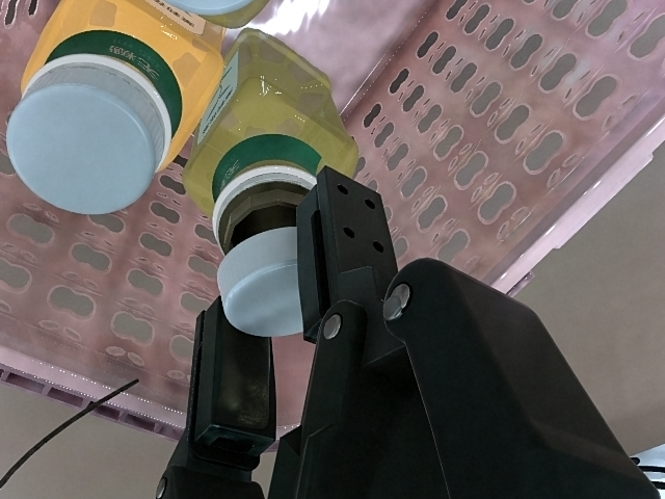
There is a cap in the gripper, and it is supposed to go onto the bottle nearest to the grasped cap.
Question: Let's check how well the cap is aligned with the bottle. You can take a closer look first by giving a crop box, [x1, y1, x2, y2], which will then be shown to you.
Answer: [210, 160, 400, 350]
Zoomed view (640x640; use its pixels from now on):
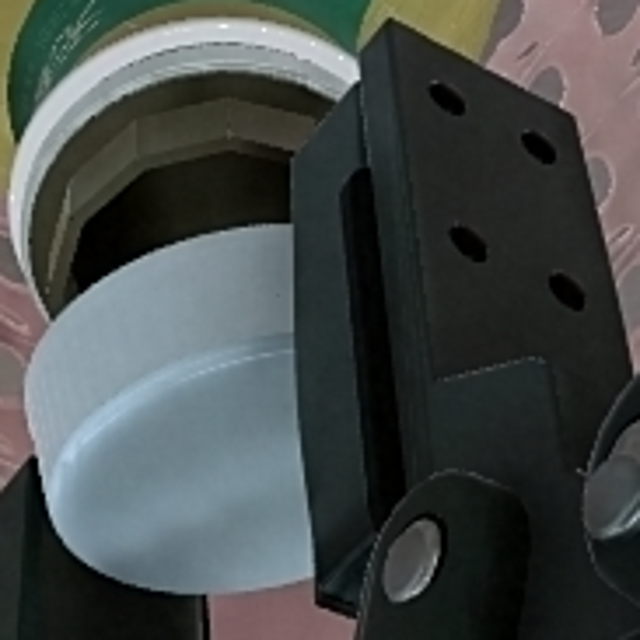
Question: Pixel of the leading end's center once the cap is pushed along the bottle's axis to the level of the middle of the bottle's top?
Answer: x=235, y=313
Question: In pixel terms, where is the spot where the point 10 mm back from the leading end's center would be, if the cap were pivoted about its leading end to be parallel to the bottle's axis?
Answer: x=246, y=432
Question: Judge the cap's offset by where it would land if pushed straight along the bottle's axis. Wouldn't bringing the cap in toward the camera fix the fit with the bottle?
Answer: Yes
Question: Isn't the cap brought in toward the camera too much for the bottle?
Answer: No
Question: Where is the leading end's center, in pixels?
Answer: x=240, y=366
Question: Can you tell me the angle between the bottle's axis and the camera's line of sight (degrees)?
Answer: 33 deg
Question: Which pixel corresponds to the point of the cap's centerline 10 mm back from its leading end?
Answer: x=262, y=455
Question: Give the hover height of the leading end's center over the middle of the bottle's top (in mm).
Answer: 8.8 mm
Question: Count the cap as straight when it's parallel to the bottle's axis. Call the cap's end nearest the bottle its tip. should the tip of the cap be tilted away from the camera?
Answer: yes
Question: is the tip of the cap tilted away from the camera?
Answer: no
